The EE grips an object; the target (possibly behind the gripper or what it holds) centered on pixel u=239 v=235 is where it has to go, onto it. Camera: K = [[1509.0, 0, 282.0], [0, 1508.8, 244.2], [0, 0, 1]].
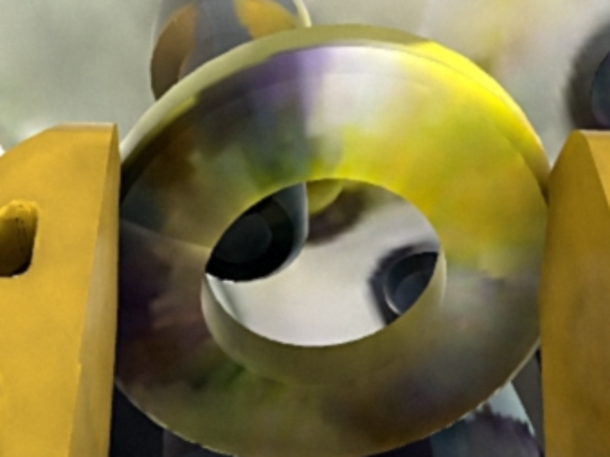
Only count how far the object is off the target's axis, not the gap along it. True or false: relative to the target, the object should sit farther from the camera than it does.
True

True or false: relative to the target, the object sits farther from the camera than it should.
False

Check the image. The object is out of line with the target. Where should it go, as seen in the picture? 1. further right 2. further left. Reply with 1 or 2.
2

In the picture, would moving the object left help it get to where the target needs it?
Yes

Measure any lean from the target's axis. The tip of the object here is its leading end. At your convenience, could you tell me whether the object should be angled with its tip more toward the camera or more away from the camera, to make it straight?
Toward

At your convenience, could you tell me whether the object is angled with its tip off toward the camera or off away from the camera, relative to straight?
Away

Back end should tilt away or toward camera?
away
